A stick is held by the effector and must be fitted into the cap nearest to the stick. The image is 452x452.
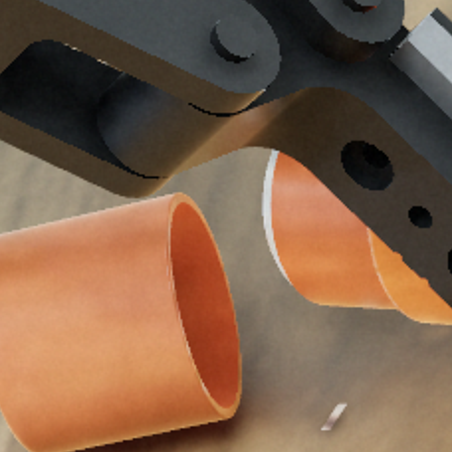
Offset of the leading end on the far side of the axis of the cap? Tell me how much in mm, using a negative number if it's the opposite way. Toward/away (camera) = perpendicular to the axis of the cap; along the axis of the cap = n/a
1.6
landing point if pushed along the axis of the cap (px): (191, 226)
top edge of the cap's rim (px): (182, 201)
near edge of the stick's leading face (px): (257, 202)

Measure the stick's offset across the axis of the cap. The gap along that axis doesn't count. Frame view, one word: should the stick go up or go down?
down
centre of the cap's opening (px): (205, 305)

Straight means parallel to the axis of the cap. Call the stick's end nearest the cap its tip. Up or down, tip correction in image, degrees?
Down 13°

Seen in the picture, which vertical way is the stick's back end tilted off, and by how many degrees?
Down, 13°

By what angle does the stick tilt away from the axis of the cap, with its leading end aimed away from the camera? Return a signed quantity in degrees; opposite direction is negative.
23

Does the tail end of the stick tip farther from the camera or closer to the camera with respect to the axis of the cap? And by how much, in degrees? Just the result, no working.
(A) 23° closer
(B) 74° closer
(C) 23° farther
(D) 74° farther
A
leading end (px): (313, 199)
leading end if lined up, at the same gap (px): (328, 277)
